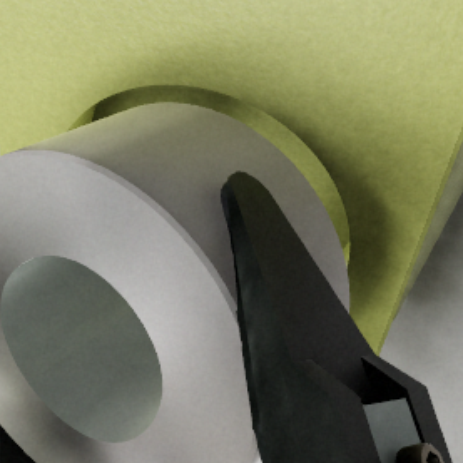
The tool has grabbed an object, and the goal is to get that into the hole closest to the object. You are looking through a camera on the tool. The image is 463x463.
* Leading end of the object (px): [188, 272]
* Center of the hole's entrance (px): [191, 230]
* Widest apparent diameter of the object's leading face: 340 px
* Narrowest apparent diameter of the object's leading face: 261 px
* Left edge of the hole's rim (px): [53, 157]
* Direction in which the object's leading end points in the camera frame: [0.56, -0.40, 0.73]
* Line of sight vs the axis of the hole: 41°
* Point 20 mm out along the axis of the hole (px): [157, 293]
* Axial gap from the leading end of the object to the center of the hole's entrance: 15.4 mm
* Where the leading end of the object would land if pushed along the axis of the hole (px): [213, 224]

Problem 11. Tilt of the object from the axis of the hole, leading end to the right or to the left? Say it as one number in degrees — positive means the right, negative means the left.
18

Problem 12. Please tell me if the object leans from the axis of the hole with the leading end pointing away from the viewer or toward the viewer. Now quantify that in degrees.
6° away

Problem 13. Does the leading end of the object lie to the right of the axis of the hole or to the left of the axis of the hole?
Right

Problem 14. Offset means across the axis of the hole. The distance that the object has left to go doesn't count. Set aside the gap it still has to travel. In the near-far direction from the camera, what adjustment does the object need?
Move it farther from the camera.

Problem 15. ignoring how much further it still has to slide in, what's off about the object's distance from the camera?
it's too close
